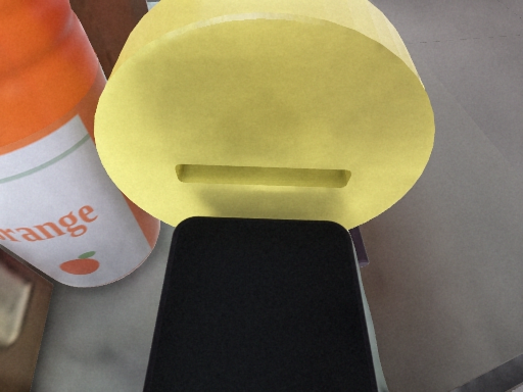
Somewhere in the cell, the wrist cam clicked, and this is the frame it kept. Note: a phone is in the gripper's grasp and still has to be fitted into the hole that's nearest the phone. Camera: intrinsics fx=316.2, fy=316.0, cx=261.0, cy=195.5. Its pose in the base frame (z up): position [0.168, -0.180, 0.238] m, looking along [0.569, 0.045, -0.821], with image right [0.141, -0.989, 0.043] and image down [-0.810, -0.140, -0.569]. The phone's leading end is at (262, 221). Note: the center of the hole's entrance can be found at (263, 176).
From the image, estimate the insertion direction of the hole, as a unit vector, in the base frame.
[0.99, 0.13, 0.00]
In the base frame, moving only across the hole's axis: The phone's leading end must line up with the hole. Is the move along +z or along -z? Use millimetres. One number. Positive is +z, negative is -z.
8.7
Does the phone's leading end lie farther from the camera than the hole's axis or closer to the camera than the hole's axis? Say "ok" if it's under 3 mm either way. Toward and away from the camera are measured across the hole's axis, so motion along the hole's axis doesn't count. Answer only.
farther
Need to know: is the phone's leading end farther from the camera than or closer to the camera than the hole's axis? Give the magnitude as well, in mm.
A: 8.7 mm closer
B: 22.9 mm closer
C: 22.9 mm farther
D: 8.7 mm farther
D
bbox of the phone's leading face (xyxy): [188, 214, 337, 228]
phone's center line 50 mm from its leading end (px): (262, 341)
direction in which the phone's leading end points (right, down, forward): [0.01, -0.82, 0.57]
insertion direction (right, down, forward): [0.01, -0.82, 0.57]
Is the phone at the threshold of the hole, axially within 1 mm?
no
